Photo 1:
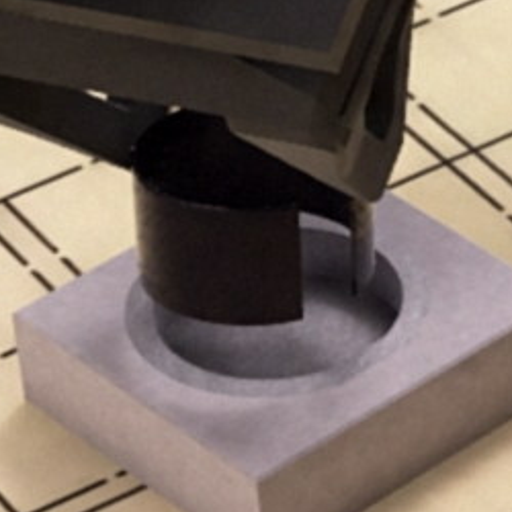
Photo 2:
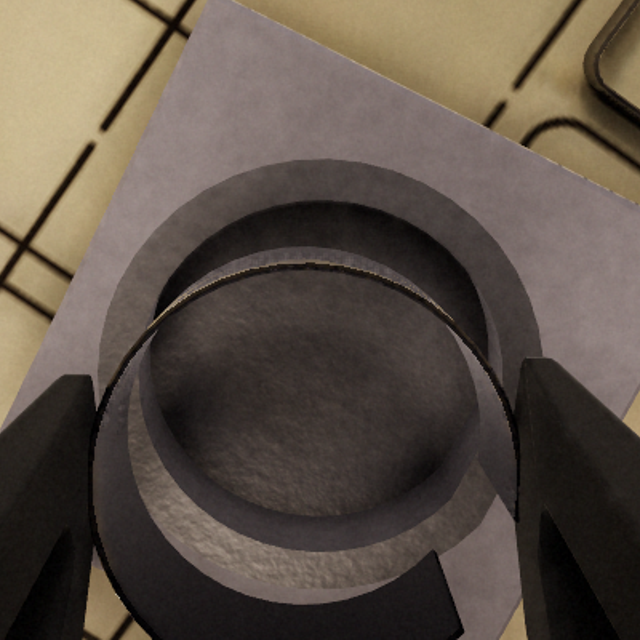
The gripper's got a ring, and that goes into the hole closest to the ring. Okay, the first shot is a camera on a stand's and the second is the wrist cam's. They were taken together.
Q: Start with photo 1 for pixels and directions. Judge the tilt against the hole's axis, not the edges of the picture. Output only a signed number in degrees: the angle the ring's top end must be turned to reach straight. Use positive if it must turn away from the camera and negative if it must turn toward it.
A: -6.4
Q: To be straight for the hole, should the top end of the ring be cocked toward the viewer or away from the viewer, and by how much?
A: Toward the viewer, 6.4°
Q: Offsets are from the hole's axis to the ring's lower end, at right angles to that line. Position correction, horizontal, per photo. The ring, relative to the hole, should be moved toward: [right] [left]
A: Right
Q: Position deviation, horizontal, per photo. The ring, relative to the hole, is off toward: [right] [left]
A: Left
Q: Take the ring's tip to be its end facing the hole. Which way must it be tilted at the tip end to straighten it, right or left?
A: right
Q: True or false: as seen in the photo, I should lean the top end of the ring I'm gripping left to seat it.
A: True
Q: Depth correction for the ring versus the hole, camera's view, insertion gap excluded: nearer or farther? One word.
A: farther
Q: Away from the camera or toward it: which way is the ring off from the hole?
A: toward
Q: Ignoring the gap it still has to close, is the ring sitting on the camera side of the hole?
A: Yes
